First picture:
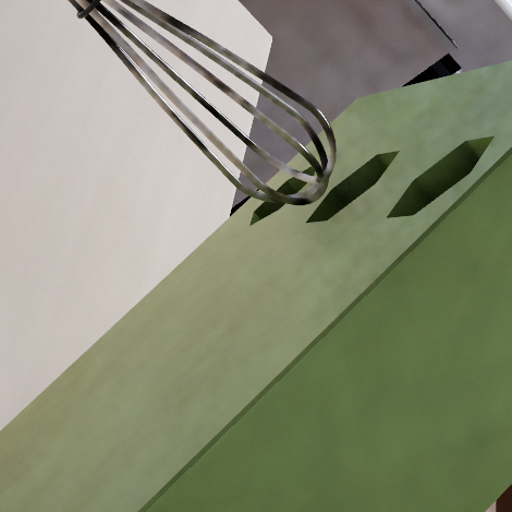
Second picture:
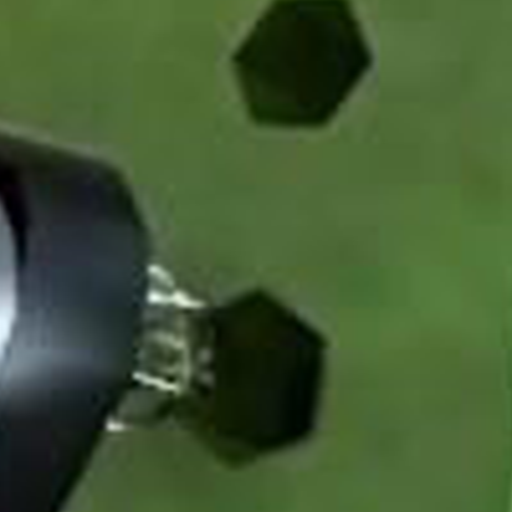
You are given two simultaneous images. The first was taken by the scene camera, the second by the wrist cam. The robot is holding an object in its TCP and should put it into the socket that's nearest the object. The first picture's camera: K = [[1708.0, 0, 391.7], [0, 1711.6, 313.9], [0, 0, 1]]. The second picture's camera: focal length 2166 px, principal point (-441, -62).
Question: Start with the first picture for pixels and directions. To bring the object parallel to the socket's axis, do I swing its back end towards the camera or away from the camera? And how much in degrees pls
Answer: Away, 7 degrees

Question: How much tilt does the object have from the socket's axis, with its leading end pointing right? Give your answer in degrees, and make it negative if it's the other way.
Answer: +10

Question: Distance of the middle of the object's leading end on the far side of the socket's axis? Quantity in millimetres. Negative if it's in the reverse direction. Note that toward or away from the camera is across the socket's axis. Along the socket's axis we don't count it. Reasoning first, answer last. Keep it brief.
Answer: The first picture: leading end at (326, 189), socket at (352, 186)
The second picture: leading end at (204, 361), socket at (245, 377)
Let g be the gap along the axis, d the offset away from the first picture's camera, and s the offset to the right in the first picture
s ≈ -3.5 mm
In the first picture it looks 2.5 mm out along the axis: 0.98 g + 0.21 d = 2.5
In the second picture it looks 0.2 mm across the axis (down is positive): -1.0 d + 0.06 s = 0.2
Solving: g = 2.6 mm, d = -0.4 mm
So: -0.4

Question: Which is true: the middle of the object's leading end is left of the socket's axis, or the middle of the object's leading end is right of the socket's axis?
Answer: Left
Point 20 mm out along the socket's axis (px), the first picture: (274, 92)
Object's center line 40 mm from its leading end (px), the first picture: (136, 30)
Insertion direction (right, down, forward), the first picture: [0.62, 0.73, 0.28]
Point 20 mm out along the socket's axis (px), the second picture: (136, 330)
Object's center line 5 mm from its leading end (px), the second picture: (170, 352)
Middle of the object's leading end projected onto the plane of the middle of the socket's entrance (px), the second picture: (217, 367)
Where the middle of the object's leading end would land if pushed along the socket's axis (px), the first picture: (336, 201)

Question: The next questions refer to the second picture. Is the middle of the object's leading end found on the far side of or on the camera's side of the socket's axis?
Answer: Far side

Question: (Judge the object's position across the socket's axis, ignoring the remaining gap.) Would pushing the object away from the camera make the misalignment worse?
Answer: Yes
